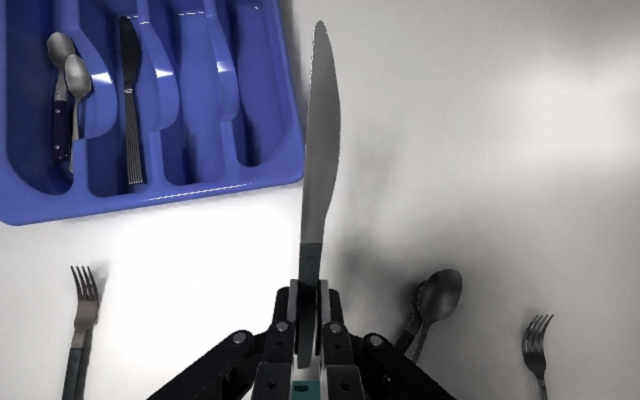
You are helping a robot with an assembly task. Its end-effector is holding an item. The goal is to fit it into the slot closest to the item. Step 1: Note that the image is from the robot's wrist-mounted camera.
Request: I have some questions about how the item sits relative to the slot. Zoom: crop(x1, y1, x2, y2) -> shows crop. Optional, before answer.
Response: crop(250, 300, 350, 400)
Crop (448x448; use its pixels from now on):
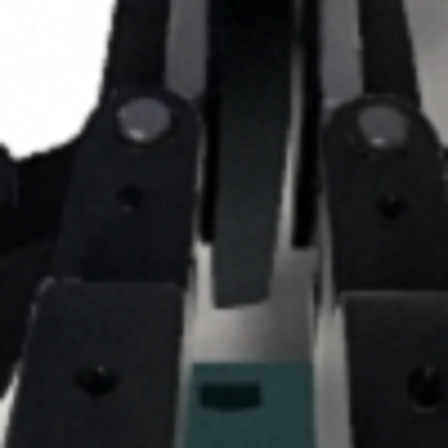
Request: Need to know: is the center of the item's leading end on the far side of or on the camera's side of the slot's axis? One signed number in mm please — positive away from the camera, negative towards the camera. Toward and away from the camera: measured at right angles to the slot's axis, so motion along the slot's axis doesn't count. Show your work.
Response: Leading end at (239, 301), slot at (230, 396)
Gap along the axis ≈ 29.6 mm
Pushed straight in, it lands at (234, 401)
Its miss has a component of 4.4 px towards the camera
Scale that way ≈ 6.15 px/mm
Offset = 4.4 / 6.15 = 0.7 mm
Final answer: -0.7
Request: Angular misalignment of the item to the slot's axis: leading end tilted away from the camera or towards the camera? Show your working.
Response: If it were straight, the item would be seen about 31° from end-on
It's seen about 32° from end-on
Its back end leans 32 - 31 = 1° away from the camera, so its leading end points towards the camera
Final answer: Towards
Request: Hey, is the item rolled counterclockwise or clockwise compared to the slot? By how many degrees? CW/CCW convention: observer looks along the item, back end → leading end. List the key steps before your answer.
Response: Across its leading end, its midline runs from (211, 305) to (267, 297)
Matched to the slot, that would run from (211, 301) to (267, 301)
So it's rolled about 9° counterclockwise
Final answer: 9 degrees counterclockwise
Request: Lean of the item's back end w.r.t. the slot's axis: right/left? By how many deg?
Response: 0 degrees
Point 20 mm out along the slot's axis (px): (234, 330)
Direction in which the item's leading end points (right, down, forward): [-0.07, 0.91, 0.40]
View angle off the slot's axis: 27 degrees
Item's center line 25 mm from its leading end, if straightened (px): (245, 205)
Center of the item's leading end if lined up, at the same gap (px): (235, 296)
